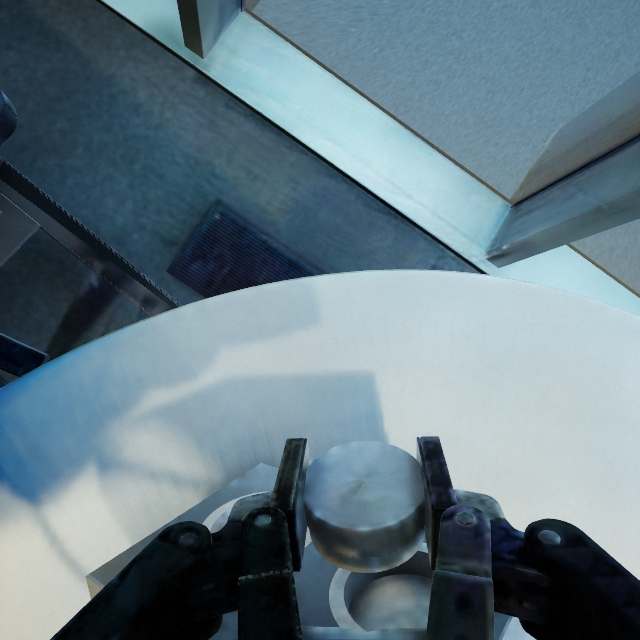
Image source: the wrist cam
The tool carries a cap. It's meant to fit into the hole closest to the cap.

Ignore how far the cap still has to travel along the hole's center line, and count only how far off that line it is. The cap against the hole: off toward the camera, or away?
away

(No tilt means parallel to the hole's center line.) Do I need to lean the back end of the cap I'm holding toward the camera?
No.

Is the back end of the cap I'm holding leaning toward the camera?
Yes.

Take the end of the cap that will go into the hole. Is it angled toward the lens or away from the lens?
Away from the lens

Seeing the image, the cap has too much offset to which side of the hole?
The left

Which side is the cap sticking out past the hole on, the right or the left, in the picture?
left

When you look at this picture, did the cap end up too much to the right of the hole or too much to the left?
left
